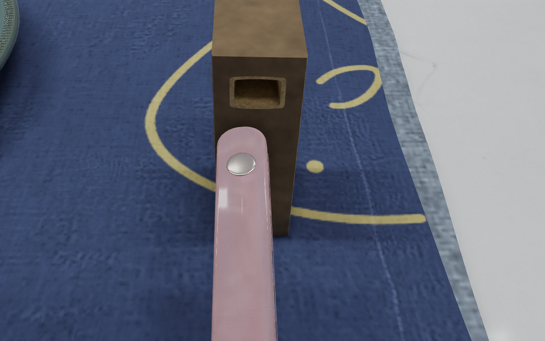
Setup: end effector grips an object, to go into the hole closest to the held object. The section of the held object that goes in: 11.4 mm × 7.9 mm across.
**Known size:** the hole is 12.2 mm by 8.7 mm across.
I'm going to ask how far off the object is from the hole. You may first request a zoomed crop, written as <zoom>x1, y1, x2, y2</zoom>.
<zoom>140, 10, 410, 280</zoom>
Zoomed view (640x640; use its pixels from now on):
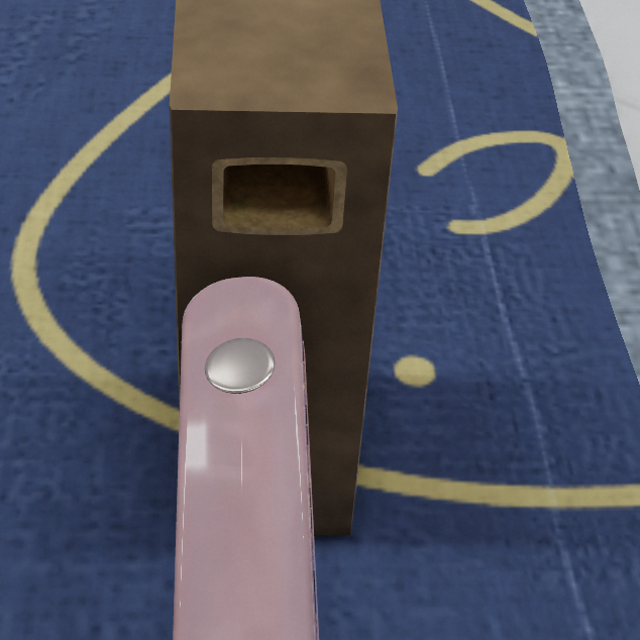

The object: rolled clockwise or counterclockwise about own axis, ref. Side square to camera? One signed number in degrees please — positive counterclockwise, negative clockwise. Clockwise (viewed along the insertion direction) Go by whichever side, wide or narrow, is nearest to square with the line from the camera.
7

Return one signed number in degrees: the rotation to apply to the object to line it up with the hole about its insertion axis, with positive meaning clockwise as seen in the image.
8

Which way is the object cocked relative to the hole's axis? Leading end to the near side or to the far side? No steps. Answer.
Near side

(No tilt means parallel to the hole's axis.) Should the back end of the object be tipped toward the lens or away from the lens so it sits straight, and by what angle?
Toward the lens, 8°

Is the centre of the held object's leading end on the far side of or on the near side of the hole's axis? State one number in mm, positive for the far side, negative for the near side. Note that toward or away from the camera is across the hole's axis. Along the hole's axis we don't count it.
-0.5

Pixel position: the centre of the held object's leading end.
(244, 298)

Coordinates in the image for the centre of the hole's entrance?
(278, 197)

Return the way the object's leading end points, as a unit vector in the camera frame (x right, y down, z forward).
[-0.04, -0.79, 0.61]

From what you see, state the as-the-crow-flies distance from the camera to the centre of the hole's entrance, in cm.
14.5 cm

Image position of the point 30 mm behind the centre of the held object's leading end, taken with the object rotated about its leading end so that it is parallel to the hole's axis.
(246, 532)
